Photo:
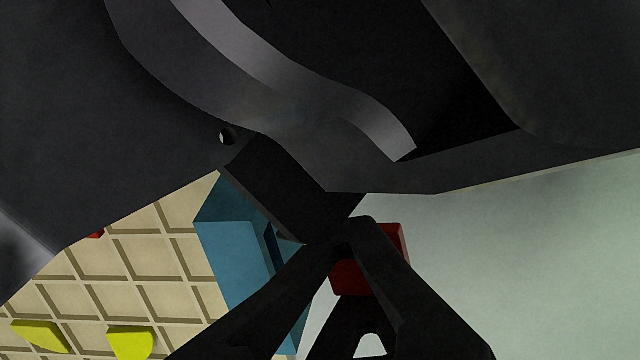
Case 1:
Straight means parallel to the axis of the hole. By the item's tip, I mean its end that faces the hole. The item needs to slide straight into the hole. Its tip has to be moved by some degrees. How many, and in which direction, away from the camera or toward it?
5.1 degrees, toward the camera.
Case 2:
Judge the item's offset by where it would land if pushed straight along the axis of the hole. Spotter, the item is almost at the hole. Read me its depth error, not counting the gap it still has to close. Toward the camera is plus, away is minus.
+4 mm
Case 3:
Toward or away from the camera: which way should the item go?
Away from the camera
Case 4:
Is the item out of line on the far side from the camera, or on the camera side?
On the camera side, 4 mm.
